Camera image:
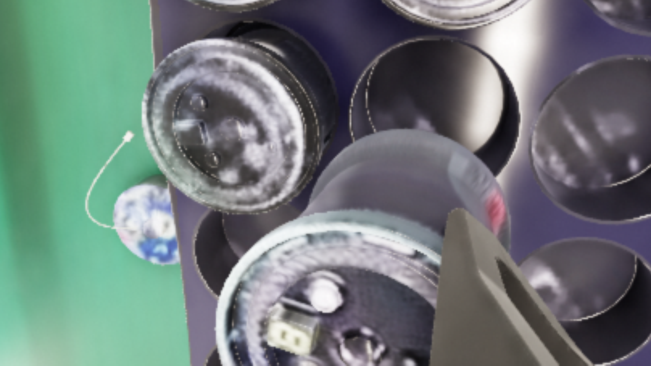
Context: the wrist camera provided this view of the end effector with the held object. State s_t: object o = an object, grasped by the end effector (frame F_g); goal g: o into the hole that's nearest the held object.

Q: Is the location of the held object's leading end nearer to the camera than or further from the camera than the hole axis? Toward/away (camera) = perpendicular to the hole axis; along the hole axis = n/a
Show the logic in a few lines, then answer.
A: Leading end at [409, 221], hole at [433, 123]
Gap along the axis ≈ 50.0 mm
Pushed straight in, it lands at [419, 165]
Its miss has a component of 44.0 px further from the camera
Scale that way ≈ 2.1 px/mm
Offset = 44.0 / 2.1 = 21.0 mm
Final answer: Further
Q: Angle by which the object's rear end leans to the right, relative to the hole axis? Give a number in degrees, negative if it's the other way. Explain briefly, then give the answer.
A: Leading end at [409, 221]
50 mm back along its center line: [378, 304]
If it were straight, that would be at [394, 312]
The difference has a component of 16.8 px to the left
At about 3.69 px/mm, that's 16.8 / 3.69 = 4.6 mm
Its rear end leans asin(4.6 / 50) = 5° that way, so its leading end points to the right
Final answer: -5
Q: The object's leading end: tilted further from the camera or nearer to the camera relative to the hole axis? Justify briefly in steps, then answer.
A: If it were straight, the object would be seen about 30° from end-on
It's seen about 29° from end-on
Its rear end leans 30 - 29 = 1° nearer to the camera, so its leading end points further from the camera
Final answer: Further
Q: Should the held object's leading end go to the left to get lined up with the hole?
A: No
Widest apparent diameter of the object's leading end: 196 px
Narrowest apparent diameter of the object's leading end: 173 px
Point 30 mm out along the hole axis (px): [430, 148]
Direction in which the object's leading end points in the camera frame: [0.21, -0.30, 0.93]
